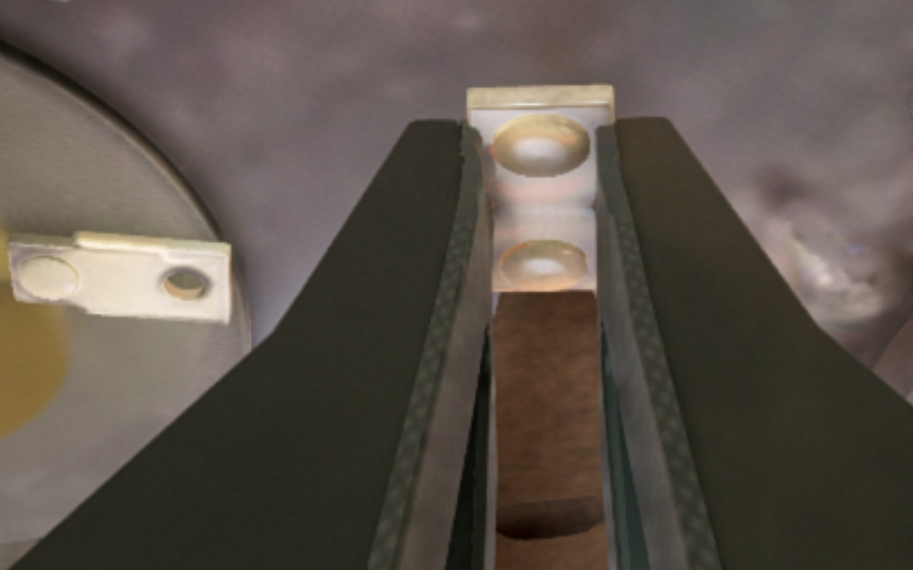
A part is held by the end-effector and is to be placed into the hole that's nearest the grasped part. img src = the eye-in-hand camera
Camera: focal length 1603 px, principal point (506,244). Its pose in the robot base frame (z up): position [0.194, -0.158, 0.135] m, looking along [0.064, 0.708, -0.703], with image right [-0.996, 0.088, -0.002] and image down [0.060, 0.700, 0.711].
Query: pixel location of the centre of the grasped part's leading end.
(544,288)

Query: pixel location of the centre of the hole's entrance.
(549,519)

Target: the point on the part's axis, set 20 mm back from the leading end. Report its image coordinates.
(541,132)

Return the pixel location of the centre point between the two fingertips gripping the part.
(541,189)

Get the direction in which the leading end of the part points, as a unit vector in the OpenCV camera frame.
[0.03, 0.55, 0.84]

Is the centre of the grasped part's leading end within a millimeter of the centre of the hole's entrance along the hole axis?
no

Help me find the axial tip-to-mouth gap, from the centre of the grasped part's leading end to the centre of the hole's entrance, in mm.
24.9 mm

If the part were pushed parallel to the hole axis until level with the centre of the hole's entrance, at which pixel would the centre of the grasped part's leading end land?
(593,477)

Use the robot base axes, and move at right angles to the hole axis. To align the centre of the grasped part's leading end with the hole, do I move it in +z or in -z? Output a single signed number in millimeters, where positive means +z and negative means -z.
+3.9

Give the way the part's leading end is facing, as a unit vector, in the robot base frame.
[0.06, 0.98, -0.20]

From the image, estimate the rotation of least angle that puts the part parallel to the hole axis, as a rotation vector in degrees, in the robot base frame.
[11, 1, 9]

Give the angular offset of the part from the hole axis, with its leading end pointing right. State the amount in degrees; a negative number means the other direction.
-6

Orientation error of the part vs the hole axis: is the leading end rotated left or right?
left

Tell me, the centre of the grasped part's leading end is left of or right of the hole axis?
right

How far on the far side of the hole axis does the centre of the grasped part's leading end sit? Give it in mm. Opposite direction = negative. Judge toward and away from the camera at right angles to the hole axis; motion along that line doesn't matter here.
+3.1

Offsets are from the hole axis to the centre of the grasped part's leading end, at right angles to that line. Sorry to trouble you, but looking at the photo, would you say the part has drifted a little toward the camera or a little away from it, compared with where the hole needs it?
away

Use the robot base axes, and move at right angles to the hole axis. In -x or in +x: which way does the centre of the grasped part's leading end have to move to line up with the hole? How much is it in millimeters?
+x, 4.0 mm

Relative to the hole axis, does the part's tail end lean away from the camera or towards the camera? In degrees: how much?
towards, 13 degrees

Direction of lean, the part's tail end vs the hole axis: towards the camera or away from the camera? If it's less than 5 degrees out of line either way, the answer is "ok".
towards
